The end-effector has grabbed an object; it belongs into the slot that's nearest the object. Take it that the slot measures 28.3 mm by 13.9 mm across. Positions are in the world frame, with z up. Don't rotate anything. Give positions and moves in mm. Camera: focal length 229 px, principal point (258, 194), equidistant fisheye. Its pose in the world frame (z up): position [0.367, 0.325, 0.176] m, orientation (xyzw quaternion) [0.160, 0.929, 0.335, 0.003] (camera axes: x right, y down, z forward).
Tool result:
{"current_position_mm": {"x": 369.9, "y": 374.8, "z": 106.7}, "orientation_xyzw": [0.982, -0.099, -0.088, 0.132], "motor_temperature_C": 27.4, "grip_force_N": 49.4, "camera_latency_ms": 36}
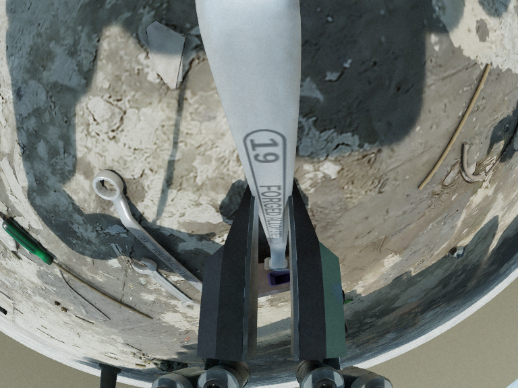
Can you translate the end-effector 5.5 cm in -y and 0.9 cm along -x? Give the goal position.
{"x": 360.9, "y": 319.8, "z": 106.7}
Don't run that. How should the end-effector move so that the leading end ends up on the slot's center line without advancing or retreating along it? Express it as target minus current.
{"x": 0.8, "y": 3.1, "z": 8.2}
